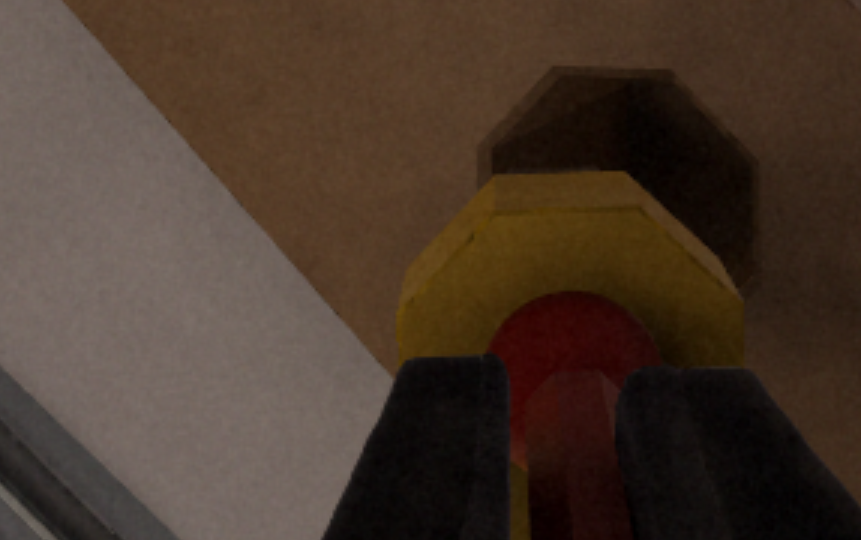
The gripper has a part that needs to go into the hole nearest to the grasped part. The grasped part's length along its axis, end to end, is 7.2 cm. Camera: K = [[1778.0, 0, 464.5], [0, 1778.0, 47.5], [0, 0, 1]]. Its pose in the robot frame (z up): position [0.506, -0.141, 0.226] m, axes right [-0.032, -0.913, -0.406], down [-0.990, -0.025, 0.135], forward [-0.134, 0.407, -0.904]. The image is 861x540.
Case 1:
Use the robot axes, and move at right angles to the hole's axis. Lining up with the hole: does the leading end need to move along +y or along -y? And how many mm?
1.7 mm +y
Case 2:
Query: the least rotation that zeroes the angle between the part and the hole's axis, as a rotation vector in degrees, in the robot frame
[-23, -2, 0]
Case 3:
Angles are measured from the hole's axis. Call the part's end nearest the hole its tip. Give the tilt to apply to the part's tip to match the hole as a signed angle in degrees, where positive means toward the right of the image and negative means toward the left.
+23°
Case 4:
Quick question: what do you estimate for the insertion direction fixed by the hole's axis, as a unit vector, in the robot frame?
[0.00, 0.00, -1.00]
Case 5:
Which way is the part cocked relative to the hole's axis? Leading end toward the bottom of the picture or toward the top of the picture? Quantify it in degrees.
3 deg down
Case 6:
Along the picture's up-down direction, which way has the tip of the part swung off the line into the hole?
Downward
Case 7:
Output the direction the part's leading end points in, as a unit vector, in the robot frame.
[-0.04, 0.39, -0.92]
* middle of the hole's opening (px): (614, 214)
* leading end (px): (556, 269)
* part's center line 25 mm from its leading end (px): (568, 357)
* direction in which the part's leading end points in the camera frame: [0.02, -0.10, 1.00]
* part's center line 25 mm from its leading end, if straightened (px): (416, 365)
